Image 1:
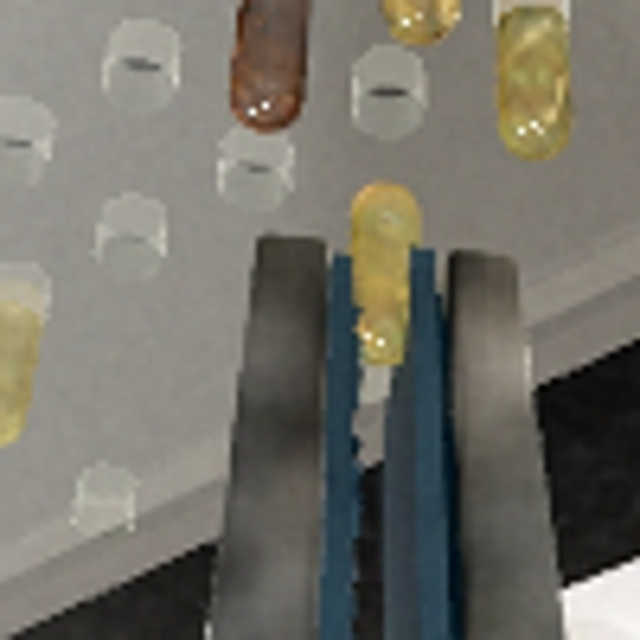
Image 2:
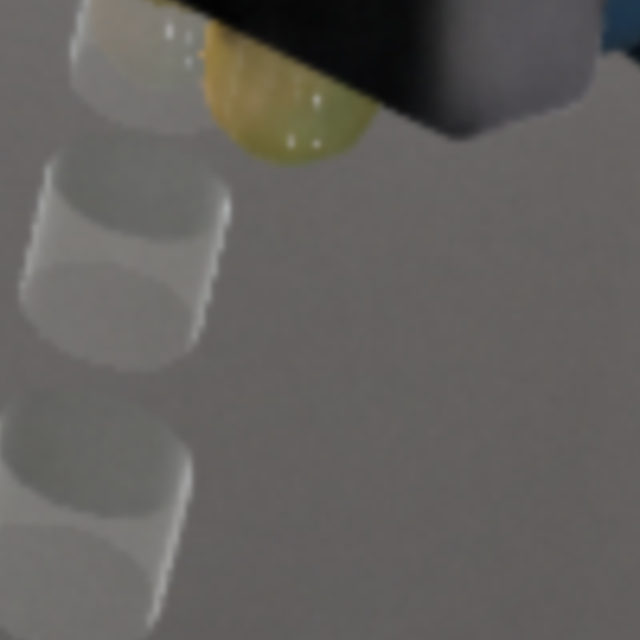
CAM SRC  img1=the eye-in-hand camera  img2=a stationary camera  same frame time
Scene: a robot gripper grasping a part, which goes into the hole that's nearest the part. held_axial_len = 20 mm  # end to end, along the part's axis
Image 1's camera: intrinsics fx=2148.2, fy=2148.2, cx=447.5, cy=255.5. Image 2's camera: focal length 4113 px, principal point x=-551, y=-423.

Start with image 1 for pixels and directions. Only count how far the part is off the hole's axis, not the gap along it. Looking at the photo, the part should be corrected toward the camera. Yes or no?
Yes
